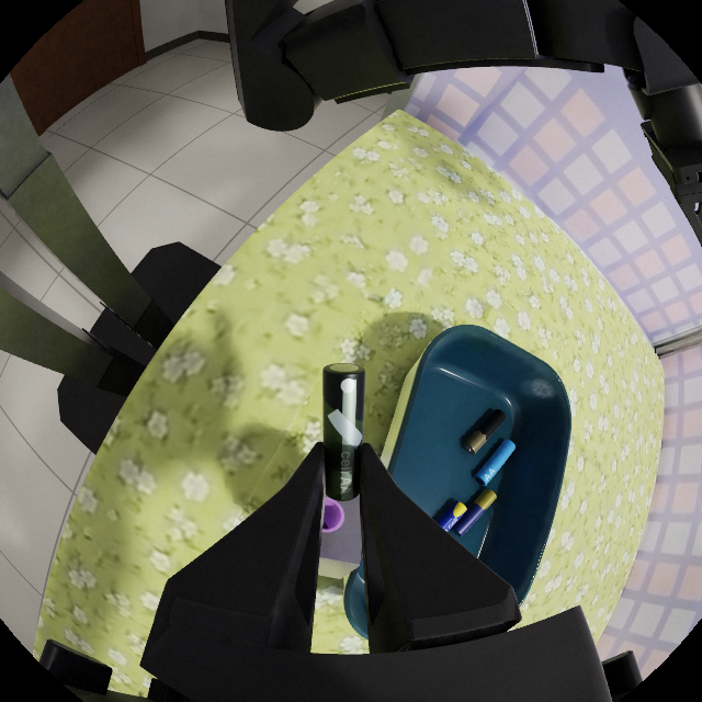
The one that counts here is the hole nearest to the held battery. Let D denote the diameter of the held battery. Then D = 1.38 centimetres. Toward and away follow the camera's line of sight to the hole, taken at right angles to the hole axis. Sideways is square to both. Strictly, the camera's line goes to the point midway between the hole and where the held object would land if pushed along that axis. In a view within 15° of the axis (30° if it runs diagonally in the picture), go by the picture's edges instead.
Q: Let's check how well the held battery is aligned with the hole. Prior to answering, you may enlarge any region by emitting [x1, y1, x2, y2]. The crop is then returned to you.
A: [210, 310, 450, 550]
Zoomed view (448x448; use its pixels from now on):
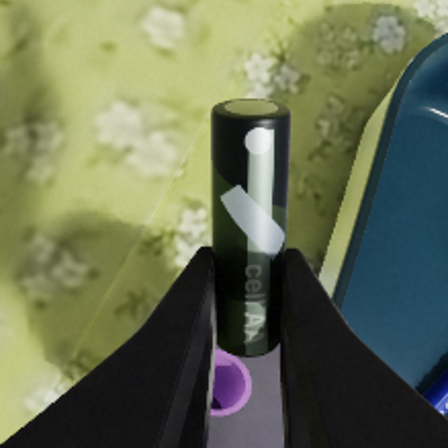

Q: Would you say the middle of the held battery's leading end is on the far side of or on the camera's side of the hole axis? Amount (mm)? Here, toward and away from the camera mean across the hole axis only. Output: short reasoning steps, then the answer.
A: Leading end at x=247, y=343, hole at x=215, y=381
Gap along the axis ≈ 36.1 mm
Pushed straight in, it lands at x=213, y=400
Its miss has a component of 17.5 px towards the camera
Scale that way ≈ 3.39 px/mm
Offset = 17.5 / 3.39 = 5.2 mm
So: Camera's side, 5.2 mm

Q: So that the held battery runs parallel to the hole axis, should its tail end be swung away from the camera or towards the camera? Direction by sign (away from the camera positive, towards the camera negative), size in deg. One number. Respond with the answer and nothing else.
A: -18

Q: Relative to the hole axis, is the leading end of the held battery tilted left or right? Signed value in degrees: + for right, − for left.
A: 21
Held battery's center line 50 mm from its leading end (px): x=251, y=109
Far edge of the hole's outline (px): x=228, y=358
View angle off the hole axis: 25°
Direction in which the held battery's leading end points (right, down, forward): [-0.02, 0.98, 0.21]
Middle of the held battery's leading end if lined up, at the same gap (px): x=248, y=320
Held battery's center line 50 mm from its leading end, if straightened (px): x=332, y=187
